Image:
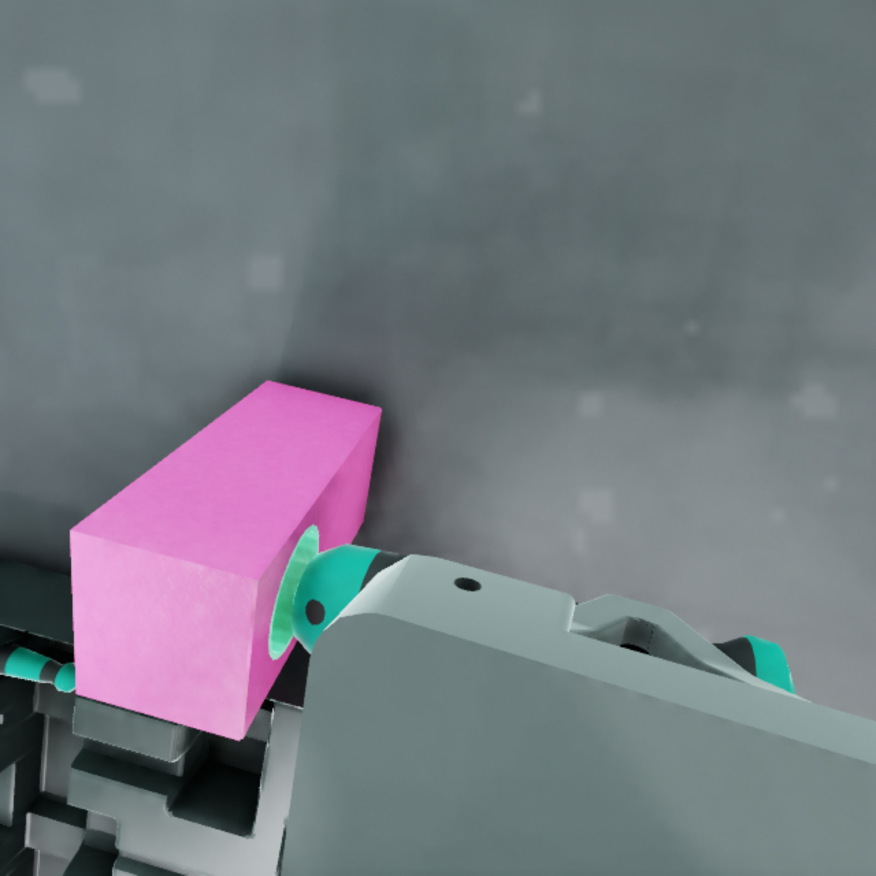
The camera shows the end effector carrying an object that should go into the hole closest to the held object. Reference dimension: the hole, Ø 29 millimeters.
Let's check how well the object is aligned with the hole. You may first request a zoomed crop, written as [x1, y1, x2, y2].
[180, 500, 410, 730]
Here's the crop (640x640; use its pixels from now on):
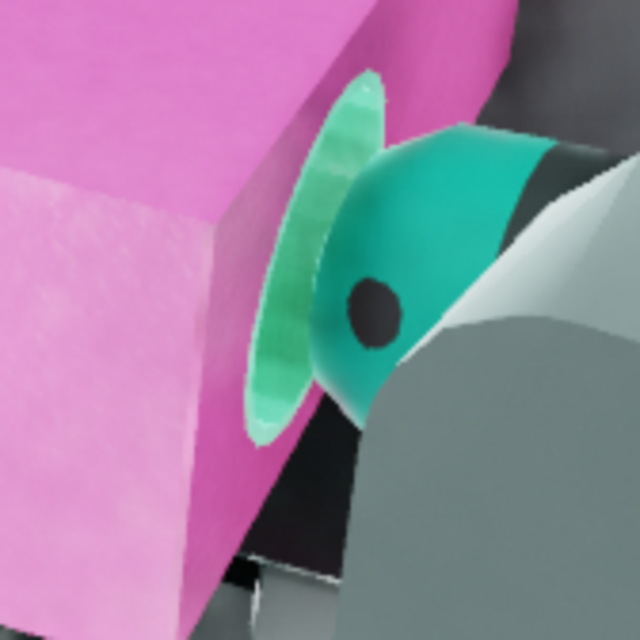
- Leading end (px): (337, 260)
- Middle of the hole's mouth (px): (320, 254)
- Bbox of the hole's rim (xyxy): [252, 89, 379, 426]
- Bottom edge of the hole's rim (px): (267, 429)
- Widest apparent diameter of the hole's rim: 353 px
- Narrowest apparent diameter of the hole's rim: 76 px
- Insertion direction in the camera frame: [-0.97, -0.23, 0.08]
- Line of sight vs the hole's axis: 77°
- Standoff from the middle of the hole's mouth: 2.1 mm
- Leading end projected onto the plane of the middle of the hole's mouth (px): (313, 254)
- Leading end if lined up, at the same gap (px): (343, 260)
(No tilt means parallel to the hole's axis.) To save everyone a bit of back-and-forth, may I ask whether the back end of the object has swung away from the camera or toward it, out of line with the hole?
Toward
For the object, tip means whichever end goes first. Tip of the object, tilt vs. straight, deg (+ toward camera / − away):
-6°
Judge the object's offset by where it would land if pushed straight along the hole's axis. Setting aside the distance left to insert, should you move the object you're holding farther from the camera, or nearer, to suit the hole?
Farther
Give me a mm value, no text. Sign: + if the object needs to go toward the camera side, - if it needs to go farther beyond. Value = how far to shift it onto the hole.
-2.5
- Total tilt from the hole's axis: 6°
